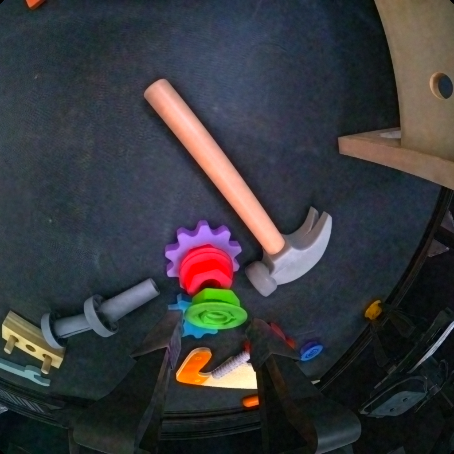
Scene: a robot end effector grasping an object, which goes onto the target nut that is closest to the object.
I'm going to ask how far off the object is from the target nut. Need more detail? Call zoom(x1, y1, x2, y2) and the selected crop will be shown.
zoom(150, 240, 250, 340)
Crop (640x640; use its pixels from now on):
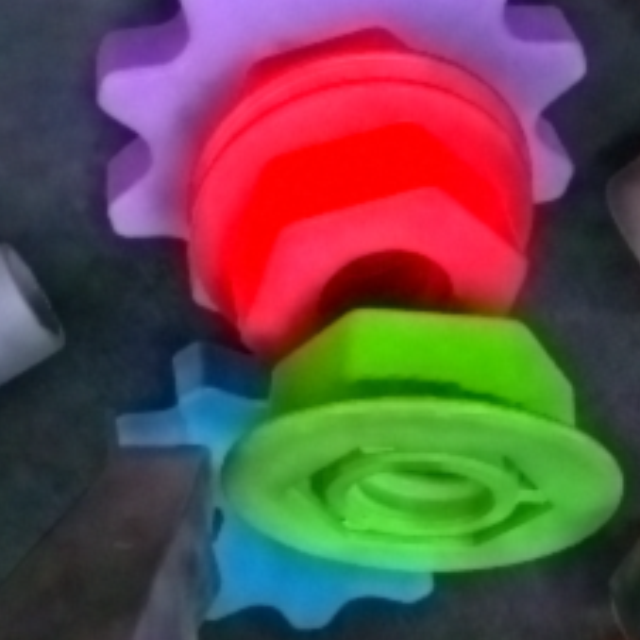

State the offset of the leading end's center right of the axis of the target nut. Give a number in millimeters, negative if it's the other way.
2

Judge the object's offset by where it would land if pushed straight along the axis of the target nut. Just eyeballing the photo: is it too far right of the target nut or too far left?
It's too far right.

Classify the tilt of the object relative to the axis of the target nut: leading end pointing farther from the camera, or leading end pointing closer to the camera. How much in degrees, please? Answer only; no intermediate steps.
Closer, 15°

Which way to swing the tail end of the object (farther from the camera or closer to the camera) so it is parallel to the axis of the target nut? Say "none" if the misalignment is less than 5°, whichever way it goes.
Closer

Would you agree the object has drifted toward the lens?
No

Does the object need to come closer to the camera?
Yes.

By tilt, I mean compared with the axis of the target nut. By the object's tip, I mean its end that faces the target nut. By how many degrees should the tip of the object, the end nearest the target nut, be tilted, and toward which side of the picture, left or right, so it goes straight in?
16° to the left

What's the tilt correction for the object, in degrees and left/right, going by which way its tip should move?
16° left
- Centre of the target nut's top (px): (385, 306)
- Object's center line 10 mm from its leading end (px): (421, 477)
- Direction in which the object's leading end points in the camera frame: [-0.01, -0.67, 0.74]
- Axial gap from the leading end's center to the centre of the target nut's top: 6 mm
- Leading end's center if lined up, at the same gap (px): (396, 346)
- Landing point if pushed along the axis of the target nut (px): (411, 339)
